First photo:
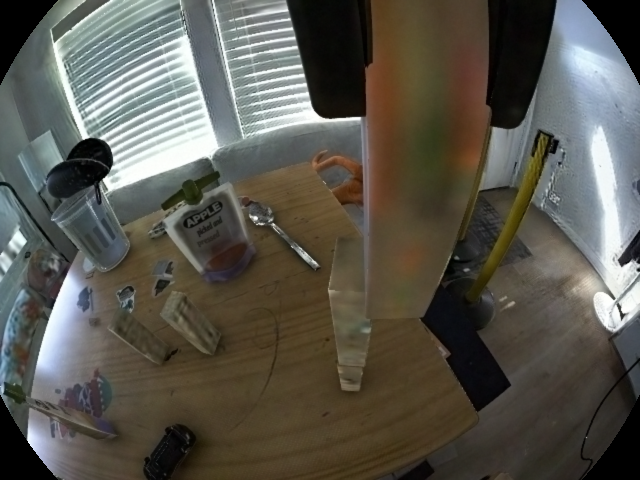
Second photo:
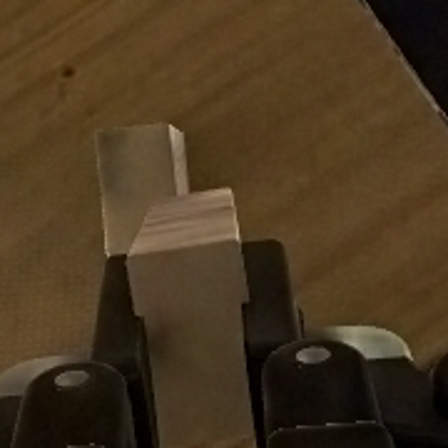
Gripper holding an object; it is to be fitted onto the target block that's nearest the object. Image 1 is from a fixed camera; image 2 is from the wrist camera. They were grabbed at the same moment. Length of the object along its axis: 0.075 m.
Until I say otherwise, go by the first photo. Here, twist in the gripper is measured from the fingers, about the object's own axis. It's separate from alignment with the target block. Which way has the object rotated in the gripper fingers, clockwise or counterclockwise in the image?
Counterclockwise
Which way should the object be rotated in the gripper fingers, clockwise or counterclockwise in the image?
Clockwise
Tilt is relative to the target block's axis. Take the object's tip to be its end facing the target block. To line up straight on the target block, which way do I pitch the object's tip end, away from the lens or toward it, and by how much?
Toward the lens, 2°
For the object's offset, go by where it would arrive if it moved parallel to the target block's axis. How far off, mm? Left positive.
-11.7 mm
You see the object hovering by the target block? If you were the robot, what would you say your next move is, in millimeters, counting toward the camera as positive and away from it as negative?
-13.4 mm
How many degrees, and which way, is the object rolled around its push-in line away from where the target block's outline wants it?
3° counterclockwise.
